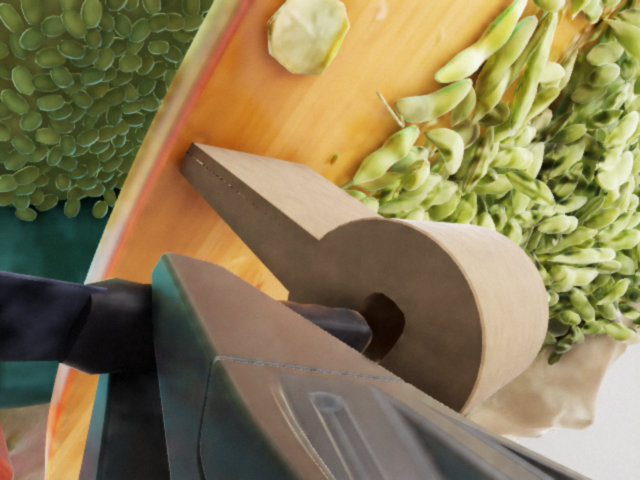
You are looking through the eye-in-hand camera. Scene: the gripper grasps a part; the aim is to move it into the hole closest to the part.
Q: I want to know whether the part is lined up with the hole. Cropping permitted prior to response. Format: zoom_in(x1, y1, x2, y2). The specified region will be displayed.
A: zoom_in(300, 240, 470, 410)
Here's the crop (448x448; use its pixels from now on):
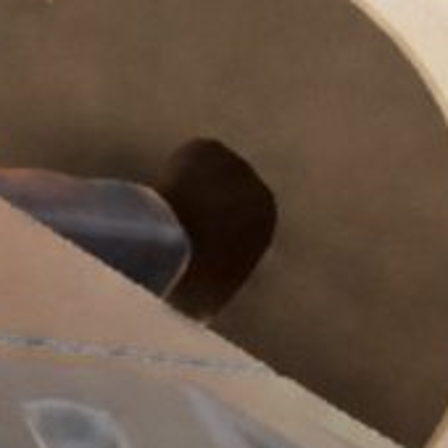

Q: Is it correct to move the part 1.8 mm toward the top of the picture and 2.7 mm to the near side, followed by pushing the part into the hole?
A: Not yet. Swing the part's rear end 13 deg toward the bottom of the picture and 5 deg to the near side, pivoting on its leading end. Then make that move, and guide it straight in.
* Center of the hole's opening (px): (190, 238)
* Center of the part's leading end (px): (153, 271)
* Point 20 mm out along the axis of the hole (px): (50, 275)
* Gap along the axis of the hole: 2.5 mm
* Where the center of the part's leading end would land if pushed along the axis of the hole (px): (169, 266)
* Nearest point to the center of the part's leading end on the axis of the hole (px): (174, 242)
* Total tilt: 14 deg
